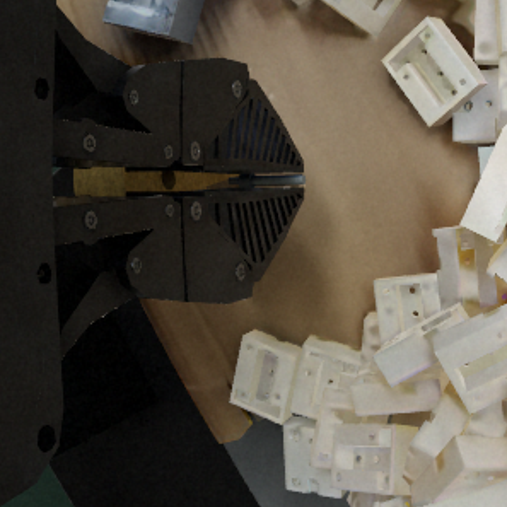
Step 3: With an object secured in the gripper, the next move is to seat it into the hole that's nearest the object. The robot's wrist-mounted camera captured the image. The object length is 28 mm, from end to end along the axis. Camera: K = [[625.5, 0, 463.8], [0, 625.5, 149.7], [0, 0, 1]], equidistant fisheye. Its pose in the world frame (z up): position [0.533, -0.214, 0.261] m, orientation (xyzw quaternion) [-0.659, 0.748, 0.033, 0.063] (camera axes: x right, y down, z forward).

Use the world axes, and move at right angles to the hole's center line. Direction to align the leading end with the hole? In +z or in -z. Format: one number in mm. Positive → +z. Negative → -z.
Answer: +2
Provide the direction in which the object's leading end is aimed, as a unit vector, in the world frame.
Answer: [0.11, 0.99, 0.00]
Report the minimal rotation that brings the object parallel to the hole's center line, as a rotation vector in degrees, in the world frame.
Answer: [0, 0, 6]
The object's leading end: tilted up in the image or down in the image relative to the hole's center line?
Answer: Up
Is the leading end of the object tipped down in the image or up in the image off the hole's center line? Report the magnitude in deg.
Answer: Up, 6 degrees
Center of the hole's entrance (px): [168, 178]
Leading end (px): [230, 180]
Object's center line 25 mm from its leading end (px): [295, 180]
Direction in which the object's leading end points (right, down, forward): [-0.99, 0.02, 0.13]
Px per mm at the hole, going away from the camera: 1.5
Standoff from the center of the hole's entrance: 25 mm
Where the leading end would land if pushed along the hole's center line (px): [171, 188]
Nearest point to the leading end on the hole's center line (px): [226, 169]
